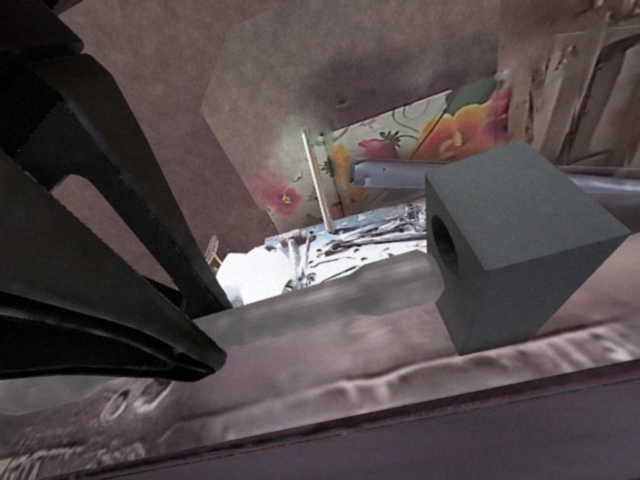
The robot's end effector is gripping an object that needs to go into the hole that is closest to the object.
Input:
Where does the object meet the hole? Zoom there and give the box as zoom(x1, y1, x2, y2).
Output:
zoom(290, 140, 570, 420)
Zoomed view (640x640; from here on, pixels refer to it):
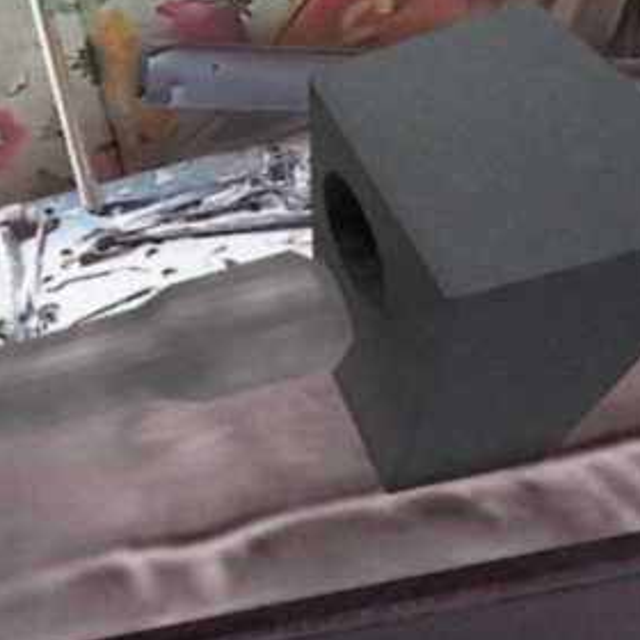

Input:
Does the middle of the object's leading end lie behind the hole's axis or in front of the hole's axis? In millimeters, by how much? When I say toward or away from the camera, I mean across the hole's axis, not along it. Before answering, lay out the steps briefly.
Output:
Leading end at (335, 302), hole at (351, 239)
Gap along the axis ≈ 4.4 mm
Pushed straight in, it lands at (373, 291)
Its miss has a component of 1.7 px toward the viewer
Scale that way ≈ 2.23 px/mm
Offset = 1.7 / 2.23 = 0.8 mm
So: 0.8 mm in front

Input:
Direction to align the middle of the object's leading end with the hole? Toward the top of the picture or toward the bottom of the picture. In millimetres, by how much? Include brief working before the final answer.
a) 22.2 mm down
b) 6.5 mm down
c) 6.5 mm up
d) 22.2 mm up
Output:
Leading end at (335, 302), hole at (351, 239)
Gap along the axis ≈ 4.4 mm
Pushed straight in, it lands at (373, 291)
Its miss has a component of 55.9 px toward the bottom of the picture
Scale that way ≈ 8.55 px/mm
Offset = 55.9 / 8.55 = 6.5 mm
So: c

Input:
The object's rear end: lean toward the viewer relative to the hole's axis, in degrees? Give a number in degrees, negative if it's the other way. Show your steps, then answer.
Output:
If it were straight, the object would be seen about 79° from end-on
It's seen about 79° from end-on
Its rear end leans 79 - 79 = 0°
So: 0

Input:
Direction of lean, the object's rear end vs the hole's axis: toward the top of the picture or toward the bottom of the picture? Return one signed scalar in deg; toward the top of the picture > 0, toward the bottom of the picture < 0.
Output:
0

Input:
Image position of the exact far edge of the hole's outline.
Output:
(336, 247)

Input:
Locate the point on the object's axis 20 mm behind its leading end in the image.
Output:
(172, 347)

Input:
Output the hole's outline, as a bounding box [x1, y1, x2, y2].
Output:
[323, 170, 385, 309]

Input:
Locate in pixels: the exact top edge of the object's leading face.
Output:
(317, 252)

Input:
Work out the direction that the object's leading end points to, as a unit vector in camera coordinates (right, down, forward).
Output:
[0.94, -0.30, -0.17]

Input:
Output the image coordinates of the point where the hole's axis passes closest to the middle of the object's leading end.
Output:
(315, 250)
